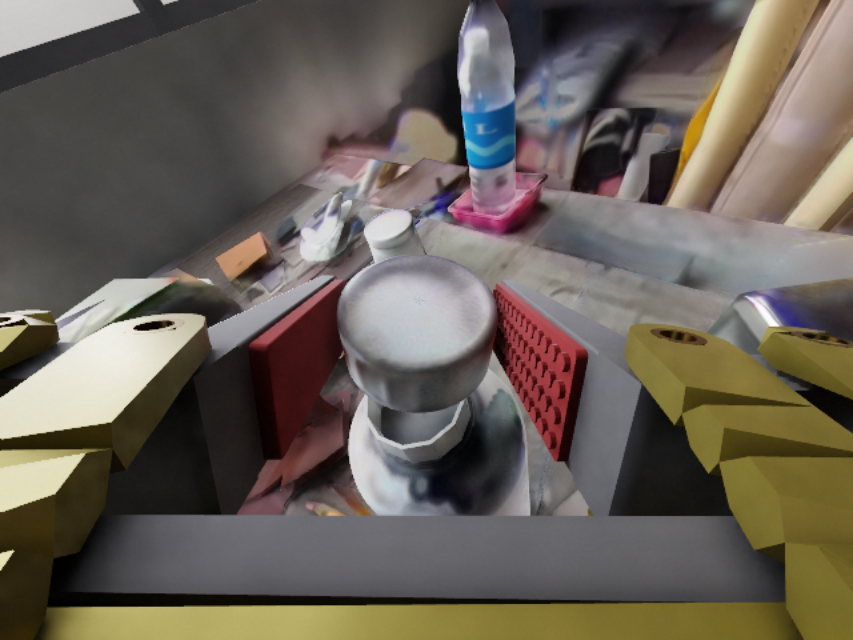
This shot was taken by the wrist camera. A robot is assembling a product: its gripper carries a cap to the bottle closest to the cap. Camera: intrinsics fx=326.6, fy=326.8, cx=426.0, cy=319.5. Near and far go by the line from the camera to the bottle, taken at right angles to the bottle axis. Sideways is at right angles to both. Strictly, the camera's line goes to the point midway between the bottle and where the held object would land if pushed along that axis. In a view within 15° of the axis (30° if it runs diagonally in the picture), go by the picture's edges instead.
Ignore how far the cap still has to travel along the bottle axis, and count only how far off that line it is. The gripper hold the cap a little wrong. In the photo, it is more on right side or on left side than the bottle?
Right side

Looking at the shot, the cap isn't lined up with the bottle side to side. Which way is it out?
Right

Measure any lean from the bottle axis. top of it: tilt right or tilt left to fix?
left

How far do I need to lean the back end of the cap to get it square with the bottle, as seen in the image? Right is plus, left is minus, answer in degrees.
-14°
